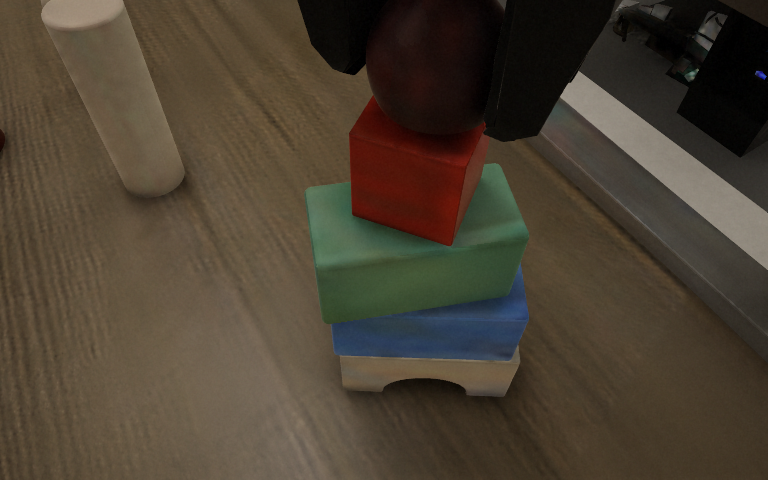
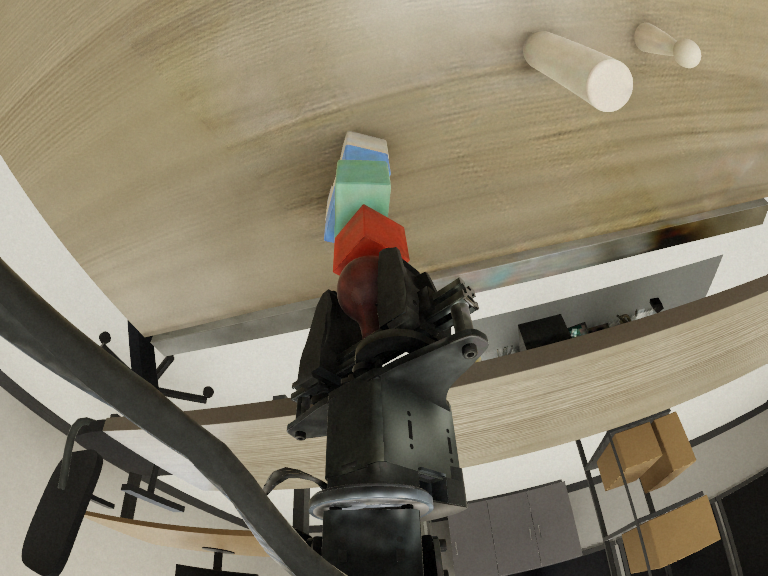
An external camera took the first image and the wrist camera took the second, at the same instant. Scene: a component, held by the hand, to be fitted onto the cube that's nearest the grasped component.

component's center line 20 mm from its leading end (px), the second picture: (371, 306)
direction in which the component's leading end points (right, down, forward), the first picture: [-0.03, 0.62, 0.79]
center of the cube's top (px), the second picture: (370, 267)
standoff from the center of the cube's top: 5.5 mm
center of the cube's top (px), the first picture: (426, 113)
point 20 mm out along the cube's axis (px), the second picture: (371, 295)
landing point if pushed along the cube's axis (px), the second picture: (369, 269)
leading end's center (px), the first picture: (435, 94)
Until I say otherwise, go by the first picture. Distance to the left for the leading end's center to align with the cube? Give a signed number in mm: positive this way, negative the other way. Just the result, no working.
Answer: +1.7
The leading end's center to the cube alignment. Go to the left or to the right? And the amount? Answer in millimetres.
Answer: 1.7 mm left
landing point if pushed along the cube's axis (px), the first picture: (433, 113)
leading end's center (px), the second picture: (370, 276)
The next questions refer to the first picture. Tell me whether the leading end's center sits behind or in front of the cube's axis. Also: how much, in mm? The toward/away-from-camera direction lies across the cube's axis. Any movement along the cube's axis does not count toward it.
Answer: 0.3 mm behind
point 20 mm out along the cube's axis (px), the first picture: (433, 37)
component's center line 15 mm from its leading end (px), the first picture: (443, 35)
